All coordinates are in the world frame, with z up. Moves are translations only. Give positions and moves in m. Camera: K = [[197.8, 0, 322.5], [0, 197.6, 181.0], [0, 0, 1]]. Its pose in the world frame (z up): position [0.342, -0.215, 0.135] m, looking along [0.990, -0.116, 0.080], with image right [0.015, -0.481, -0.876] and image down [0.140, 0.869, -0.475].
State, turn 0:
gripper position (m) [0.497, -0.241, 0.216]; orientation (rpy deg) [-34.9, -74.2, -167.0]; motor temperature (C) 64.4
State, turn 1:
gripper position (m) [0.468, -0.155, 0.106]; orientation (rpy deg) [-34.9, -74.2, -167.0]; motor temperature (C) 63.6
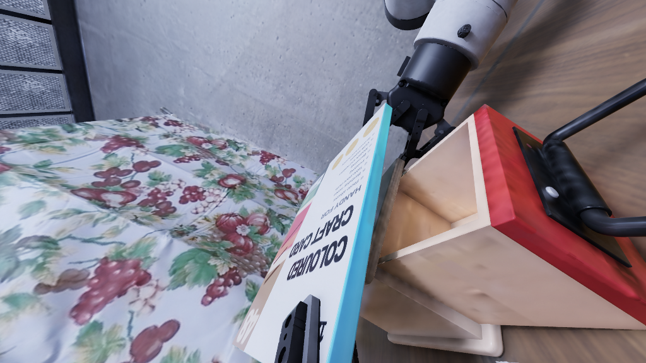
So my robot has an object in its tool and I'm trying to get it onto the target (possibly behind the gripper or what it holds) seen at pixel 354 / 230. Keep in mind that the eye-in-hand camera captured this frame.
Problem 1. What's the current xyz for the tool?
[0.468, -0.155, 0.106]
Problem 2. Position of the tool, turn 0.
[0.497, -0.241, 0.216]
